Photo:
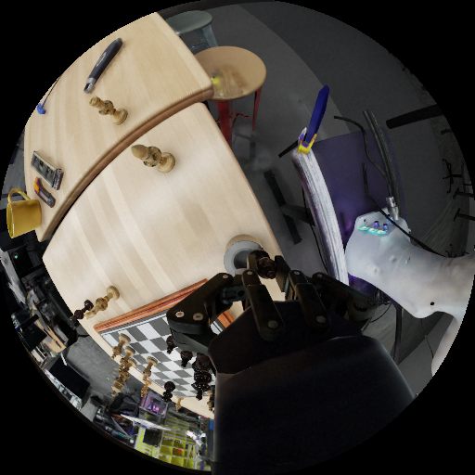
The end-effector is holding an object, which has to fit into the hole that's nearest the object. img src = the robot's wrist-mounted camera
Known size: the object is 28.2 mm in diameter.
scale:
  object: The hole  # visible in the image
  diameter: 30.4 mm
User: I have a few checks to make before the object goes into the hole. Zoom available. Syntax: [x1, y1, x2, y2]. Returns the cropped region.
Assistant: [200, 220, 300, 320]
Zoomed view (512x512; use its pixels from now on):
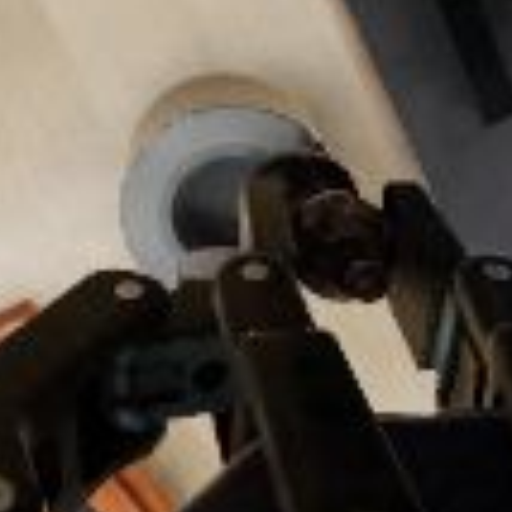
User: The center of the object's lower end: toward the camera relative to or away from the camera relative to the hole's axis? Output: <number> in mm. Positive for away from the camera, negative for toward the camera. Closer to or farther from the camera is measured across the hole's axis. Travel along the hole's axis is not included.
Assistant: -0.3
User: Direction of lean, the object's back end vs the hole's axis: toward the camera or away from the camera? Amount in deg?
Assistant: 10.2 deg toward
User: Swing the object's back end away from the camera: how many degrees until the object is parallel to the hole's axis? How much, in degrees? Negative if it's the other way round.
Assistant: 10.2
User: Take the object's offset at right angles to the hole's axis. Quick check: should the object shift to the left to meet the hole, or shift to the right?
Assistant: It should shift to the left.
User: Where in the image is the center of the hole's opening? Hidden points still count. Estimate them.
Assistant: (232, 214)
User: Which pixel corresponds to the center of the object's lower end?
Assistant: (296, 205)
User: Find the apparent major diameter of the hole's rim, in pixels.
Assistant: 124
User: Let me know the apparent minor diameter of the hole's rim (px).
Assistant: 113
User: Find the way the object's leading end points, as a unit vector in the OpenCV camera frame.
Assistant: [-0.06, -0.05, 1.00]
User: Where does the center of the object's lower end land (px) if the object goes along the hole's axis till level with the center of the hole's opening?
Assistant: (292, 196)
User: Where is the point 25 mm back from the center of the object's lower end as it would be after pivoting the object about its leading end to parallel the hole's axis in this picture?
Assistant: (312, 249)
